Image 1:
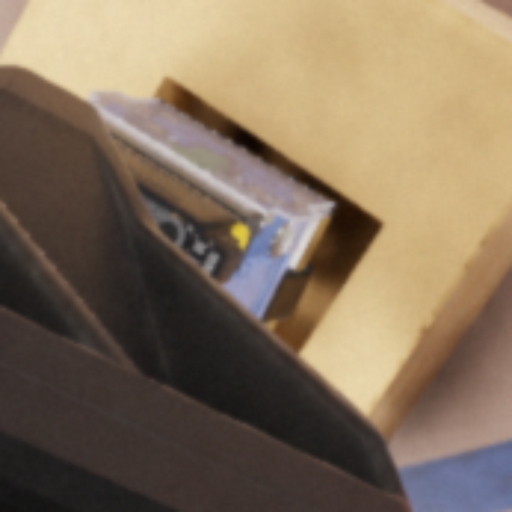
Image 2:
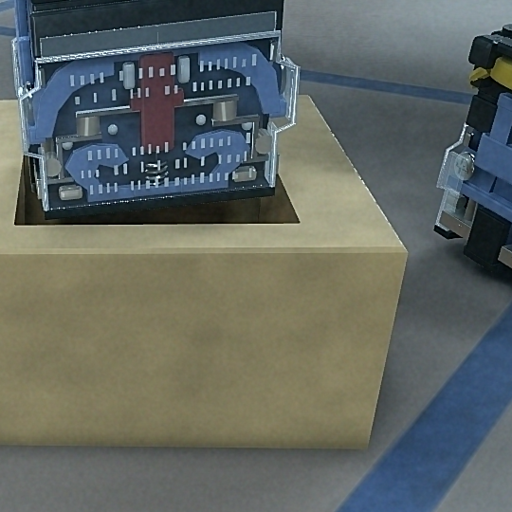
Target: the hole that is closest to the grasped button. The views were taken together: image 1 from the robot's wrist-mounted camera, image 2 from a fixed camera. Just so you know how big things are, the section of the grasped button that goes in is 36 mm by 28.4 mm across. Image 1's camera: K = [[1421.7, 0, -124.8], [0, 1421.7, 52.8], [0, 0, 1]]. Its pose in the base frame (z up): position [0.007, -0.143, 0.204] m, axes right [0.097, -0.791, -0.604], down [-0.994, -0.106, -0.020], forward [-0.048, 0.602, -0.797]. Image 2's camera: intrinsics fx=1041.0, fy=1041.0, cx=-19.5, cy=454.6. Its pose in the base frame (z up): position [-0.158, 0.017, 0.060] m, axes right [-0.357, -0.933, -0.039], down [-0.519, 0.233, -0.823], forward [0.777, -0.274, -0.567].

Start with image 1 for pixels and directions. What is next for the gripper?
Swing the grasped button's back end 4° toward the viewer, pivoting on its leading end. Turn it 5° clockwise, as seen from its back end. Then push it straight in.
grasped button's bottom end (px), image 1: [206, 231]
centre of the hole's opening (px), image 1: [216, 233]
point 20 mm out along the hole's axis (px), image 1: [156, 244]
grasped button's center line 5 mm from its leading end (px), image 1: [189, 234]
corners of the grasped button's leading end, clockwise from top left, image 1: [155, 94], [347, 208], [260, 377], [83, 252]
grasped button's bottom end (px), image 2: [145, 171]
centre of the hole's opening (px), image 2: [149, 183]
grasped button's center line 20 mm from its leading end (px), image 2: [142, 30]
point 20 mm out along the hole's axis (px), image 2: [157, 43]
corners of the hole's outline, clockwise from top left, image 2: [23, 151], [266, 147], [300, 223], [13, 225]
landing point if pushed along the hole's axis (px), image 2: [144, 184]
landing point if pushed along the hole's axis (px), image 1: [212, 230]
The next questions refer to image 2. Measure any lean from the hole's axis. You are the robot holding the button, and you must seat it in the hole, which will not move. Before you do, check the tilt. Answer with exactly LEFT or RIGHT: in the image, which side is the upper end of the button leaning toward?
LEFT
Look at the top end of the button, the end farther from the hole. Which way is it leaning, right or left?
Left
